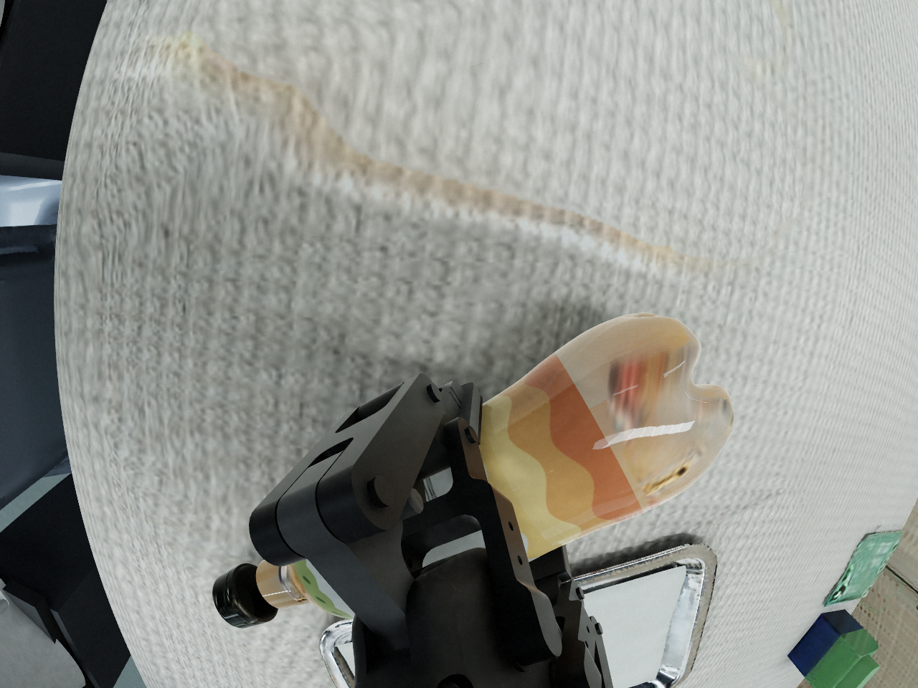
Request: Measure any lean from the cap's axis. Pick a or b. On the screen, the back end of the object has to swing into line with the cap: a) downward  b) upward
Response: b

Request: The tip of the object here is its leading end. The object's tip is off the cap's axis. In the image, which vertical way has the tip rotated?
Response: Up

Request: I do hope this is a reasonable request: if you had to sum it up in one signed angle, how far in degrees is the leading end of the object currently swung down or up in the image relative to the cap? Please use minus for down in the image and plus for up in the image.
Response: +2°

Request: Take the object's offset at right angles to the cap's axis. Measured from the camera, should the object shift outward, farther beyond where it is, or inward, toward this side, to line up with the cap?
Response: Inward

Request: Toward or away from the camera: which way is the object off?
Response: Away from the camera

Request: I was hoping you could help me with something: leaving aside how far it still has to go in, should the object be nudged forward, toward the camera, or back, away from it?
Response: forward

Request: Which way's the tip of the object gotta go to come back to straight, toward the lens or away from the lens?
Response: Toward

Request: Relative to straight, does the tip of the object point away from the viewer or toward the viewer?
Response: away

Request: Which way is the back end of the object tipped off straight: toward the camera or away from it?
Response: The back end is tipped toward the camera.
